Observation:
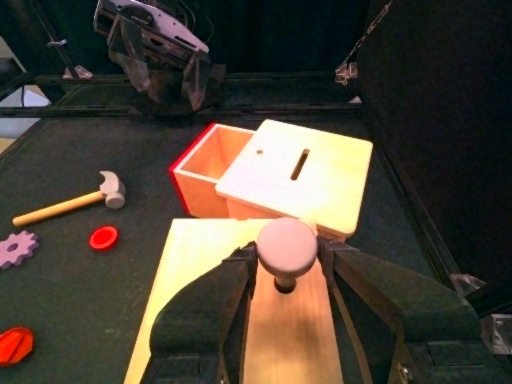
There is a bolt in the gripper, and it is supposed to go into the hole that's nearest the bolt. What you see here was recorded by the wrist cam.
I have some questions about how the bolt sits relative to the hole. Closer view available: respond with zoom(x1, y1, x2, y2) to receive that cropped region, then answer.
zoom(230, 210, 330, 310)
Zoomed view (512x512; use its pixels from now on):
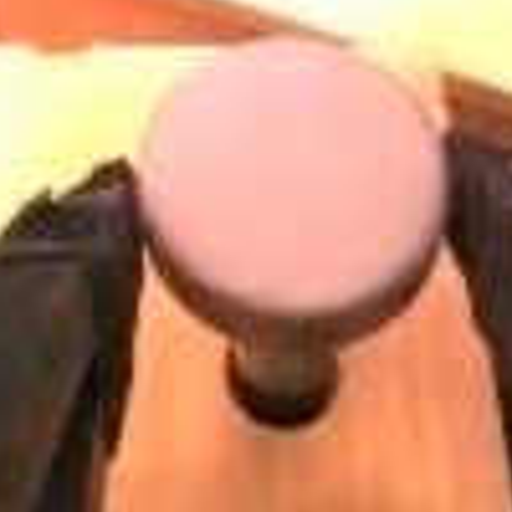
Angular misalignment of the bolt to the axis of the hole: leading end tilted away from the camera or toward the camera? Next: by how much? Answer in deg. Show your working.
Leading end at (283, 346)
50 mm back along its center line: (290, 187)
If it were straight, that would be at (312, 164)
The difference has a component of 26.1 px toward the camera
At about 7.91 px/mm, that's 26.1 / 7.91 = 3.3 mm
Its back end leans asin(3.3 / 50) = 4° that way, so its leading end points away from the camera
Answer: 4 degrees away
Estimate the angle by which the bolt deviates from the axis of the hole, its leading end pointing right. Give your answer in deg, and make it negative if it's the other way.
2
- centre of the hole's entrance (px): (282, 370)
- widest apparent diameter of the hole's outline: 119 px
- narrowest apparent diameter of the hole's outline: 111 px
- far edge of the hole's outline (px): (290, 315)
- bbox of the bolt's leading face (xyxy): [235, 299, 333, 396]
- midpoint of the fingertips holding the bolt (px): (285, 167)
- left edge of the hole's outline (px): (224, 357)
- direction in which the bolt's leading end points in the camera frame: [0.08, 0.62, 0.78]
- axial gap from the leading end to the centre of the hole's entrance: 2.6 mm
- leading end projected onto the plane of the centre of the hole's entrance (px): (282, 354)
